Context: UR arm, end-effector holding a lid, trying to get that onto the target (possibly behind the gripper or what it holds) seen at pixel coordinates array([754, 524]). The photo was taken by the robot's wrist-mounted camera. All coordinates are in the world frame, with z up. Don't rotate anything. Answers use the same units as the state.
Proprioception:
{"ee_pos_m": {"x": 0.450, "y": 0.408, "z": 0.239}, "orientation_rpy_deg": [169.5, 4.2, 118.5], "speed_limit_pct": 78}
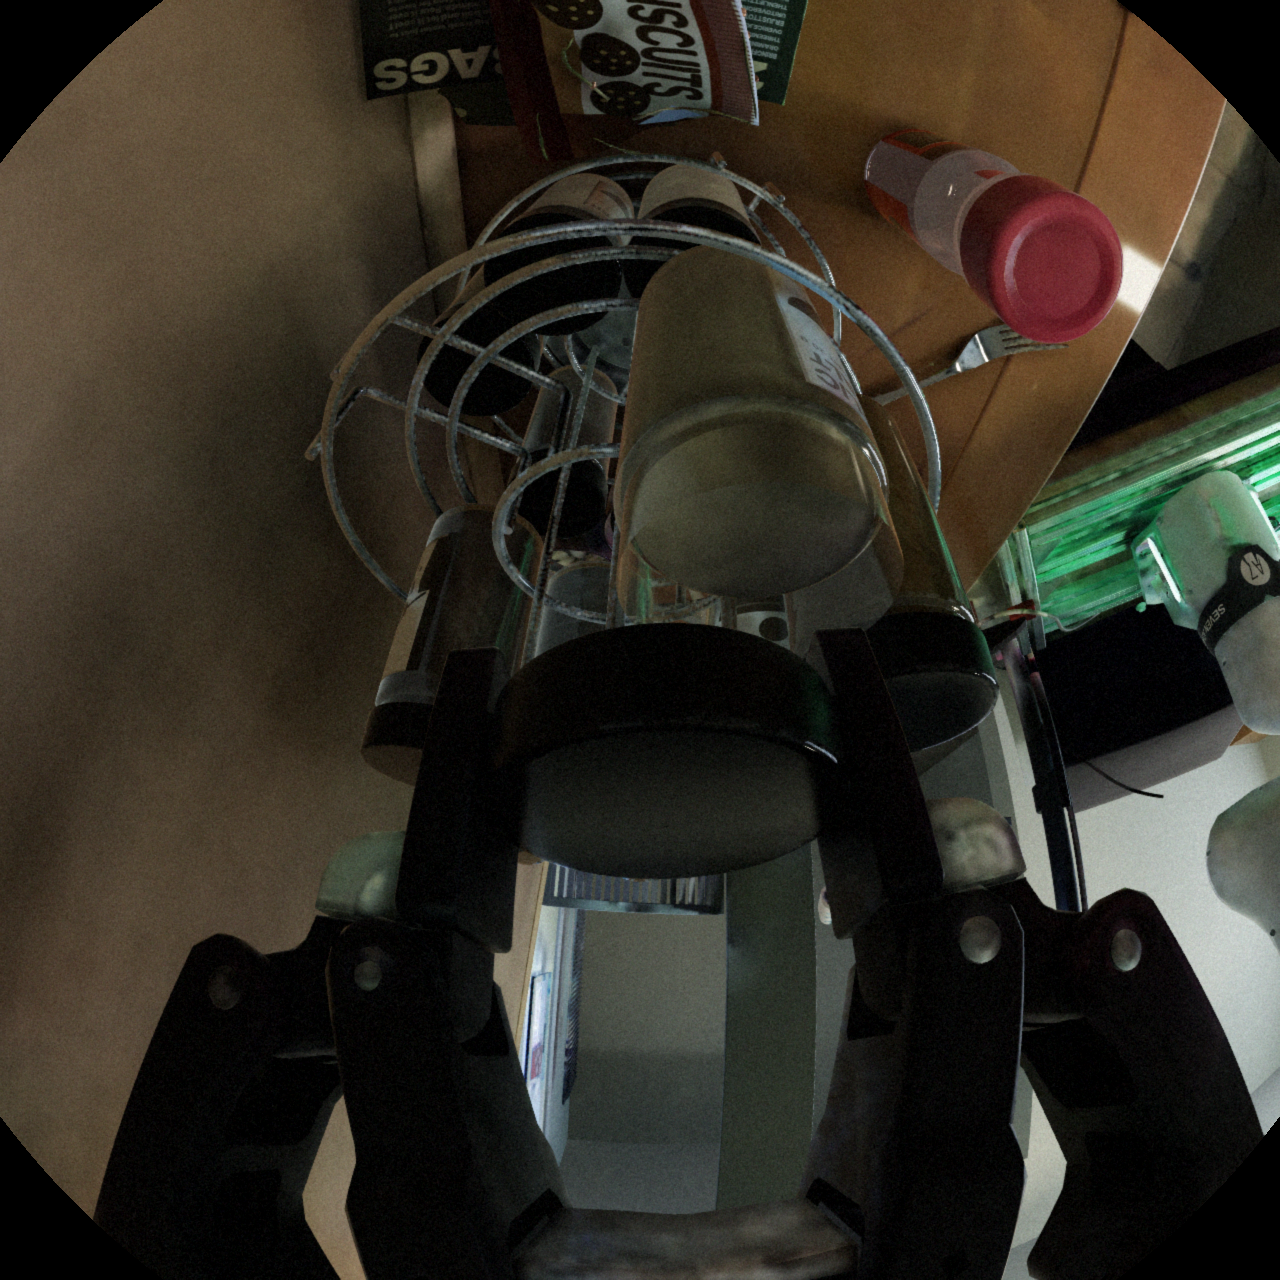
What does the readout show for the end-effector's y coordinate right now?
0.408 m

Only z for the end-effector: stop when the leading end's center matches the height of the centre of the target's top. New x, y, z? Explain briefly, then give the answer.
Now at {"x": 0.450, "y": 0.408, "z": 0.239}
Move by {"x": 0.000, "y": 0.000, "z": -0.031}
x: 0.450 + 0.000 = 0.450
y: 0.408 + 0.000 = 0.408
z: 0.239 - 0.031 = 0.208
=> {"x": 0.450, "y": 0.408, "z": 0.208}
